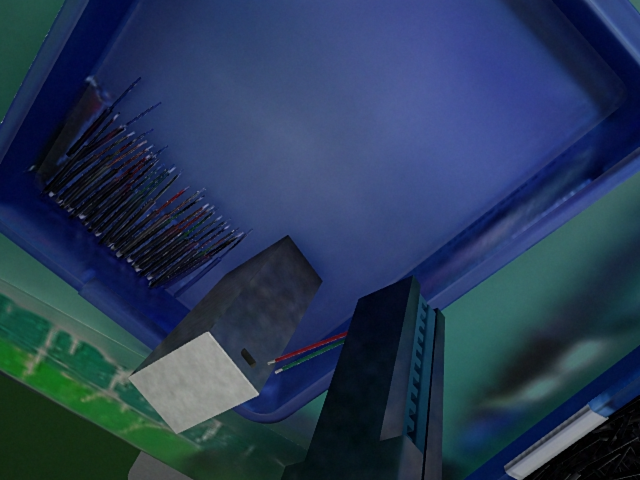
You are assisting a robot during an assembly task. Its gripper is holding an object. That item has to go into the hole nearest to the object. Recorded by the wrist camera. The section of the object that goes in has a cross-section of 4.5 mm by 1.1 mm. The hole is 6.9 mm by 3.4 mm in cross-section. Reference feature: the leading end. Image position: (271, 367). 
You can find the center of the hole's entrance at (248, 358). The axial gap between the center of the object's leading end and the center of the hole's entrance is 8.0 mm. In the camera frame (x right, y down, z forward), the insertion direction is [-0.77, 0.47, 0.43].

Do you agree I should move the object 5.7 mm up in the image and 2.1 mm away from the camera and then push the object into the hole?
Not yet. Swing the object's back end 3° up in the image and 4° away from the camera, pivoting on its leading end. Twist it 4° clockwise, as seen from its back end. Then make that move, and guide it straight in.

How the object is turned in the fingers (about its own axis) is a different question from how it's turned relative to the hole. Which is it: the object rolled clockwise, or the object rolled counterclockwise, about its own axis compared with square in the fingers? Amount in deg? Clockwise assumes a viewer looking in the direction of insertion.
clockwise, 5°

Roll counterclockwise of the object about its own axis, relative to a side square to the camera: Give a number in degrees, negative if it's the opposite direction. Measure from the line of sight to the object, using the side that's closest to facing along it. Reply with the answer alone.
28
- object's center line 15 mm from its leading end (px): (309, 352)
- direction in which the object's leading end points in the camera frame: [-0.75, 0.42, 0.50]
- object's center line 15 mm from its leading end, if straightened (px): (310, 348)
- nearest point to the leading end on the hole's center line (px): (267, 348)
